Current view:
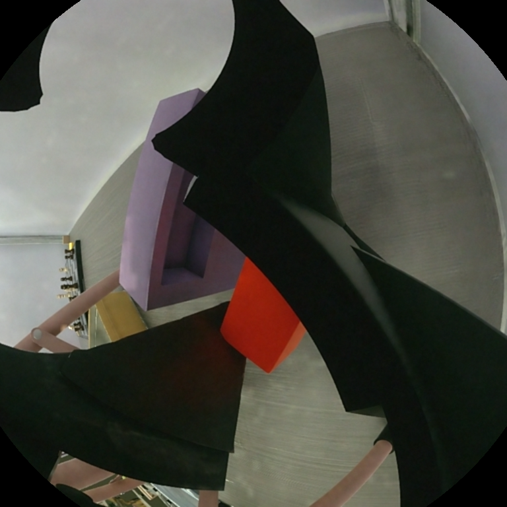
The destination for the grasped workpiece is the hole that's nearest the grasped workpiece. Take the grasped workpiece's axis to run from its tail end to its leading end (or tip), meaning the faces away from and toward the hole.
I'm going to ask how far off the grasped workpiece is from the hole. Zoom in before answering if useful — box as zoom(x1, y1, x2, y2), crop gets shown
zoom(50, 80, 340, 370)
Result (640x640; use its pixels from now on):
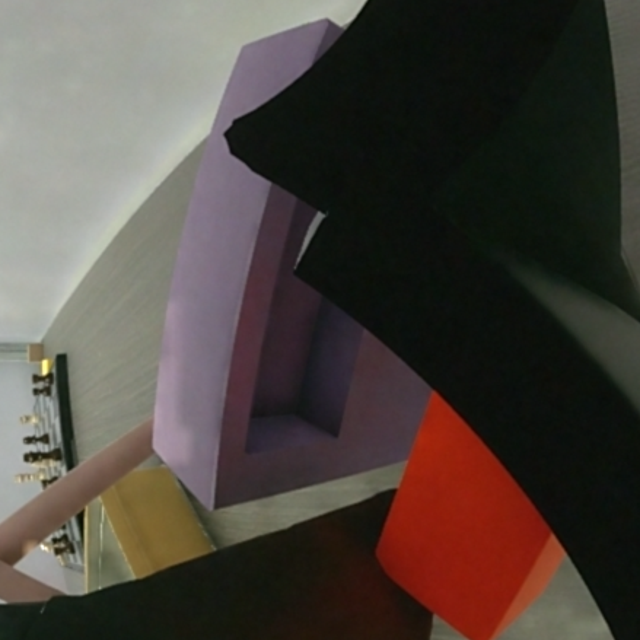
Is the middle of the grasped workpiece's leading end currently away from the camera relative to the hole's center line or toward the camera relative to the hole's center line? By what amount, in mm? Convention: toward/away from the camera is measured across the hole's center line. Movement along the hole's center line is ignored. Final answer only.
Away, 12 mm
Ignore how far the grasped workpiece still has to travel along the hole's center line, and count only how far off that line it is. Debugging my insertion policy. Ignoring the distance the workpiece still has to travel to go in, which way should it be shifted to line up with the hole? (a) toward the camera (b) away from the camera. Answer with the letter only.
a
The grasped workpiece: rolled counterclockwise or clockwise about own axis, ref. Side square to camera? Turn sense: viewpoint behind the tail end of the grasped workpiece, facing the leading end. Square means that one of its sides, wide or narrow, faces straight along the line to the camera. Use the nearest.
Counterclockwise
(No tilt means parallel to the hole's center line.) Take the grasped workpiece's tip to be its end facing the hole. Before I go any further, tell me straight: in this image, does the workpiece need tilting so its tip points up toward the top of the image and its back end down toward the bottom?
No
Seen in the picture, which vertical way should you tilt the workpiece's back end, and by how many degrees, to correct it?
Up, 6°
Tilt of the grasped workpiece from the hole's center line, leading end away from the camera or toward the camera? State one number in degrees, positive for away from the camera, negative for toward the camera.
0
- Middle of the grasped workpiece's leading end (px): (453, 436)
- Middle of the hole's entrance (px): (319, 327)
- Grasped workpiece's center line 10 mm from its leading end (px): (498, 464)
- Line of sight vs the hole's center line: 44°
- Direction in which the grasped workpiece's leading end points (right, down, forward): [-0.76, -0.43, 0.49]
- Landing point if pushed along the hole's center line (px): (339, 381)
